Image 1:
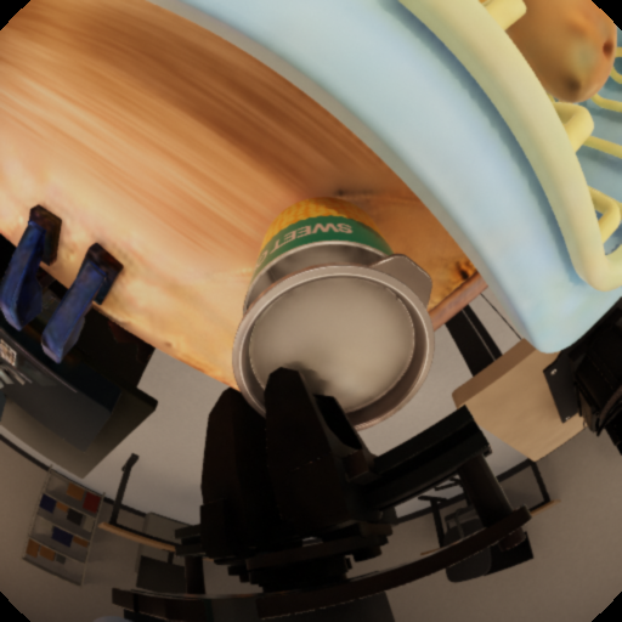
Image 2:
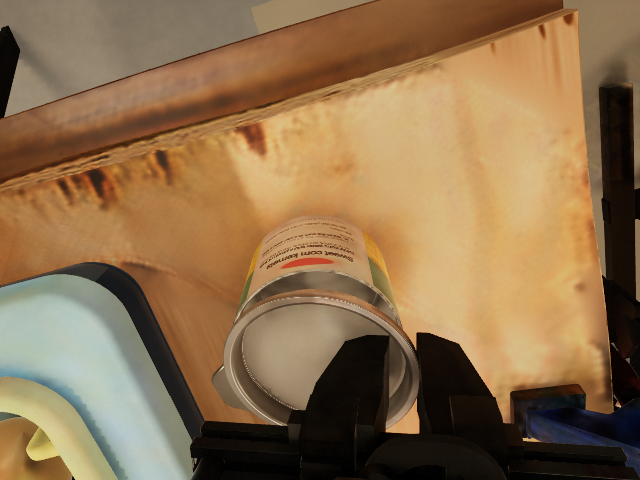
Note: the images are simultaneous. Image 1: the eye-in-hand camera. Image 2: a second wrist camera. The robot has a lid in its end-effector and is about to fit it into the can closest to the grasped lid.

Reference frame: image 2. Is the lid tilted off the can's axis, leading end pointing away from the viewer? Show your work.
If it were straight, the lid would be seen about 35° from end-on
It's seen about 44° from end-on
Its back end leans 44 - 35 = 9° away from the viewer, so its leading end points toward the viewer
So: no
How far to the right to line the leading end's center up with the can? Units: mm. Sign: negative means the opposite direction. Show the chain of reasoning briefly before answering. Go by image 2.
Leading end at [323, 355], can at [317, 346]
Gap along the axis ≈ 9.7 mm
Pushed straight in, it lands at [323, 339]
Its miss has a component of 5.6 px to the right
Scale that way ≈ 2.9 px/mm
Offset = 5.6 / 2.9 = 1.9 mm
So: -1.9
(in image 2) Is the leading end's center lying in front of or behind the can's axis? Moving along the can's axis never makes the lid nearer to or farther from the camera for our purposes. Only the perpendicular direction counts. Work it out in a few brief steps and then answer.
Image 2: leading end at [323, 355], can at [317, 346]
Image 1: leading end at [333, 351], can at [331, 324]
Let g be the gap along the axis, d the offset away from image 2's camera, and s the offset to the right in image 2
s ≈ 1.9 mm
In image 2 it looks 2.8 mm out along the axis: 0.56 g + 0.83 d - 0.01 s = 2.8
In image 1 it looks 9.0 mm out along the axis: 0.63 g - 0.7 d + 0.33 s = 9.0
Solving: g = 9.8 mm, d = -3.2 mm
So: in front
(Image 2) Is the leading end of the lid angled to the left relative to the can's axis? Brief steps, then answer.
Leading end at [323, 355]
10 mm back along its center line: [318, 378]
If it were straight, that would be at [323, 374]
The difference has a component of 4.6 px to the left
At about 3.24 px/mm, that's 4.6 / 3.24 = 1.4 mm
Its back end leans asin(1.4 / 10) = 8° that way, so its leading end points to the right
So: no
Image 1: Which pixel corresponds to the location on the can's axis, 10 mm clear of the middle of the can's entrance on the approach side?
[333, 344]
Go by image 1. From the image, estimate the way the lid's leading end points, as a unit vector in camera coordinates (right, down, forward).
[-0.06, -0.42, 0.91]
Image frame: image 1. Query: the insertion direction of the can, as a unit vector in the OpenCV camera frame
[-0.02, -0.59, 0.81]
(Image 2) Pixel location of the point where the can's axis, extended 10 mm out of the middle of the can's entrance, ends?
[317, 364]
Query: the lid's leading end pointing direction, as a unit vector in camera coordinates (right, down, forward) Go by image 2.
[0.14, -0.51, 0.85]
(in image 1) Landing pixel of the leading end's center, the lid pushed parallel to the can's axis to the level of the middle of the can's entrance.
[331, 332]
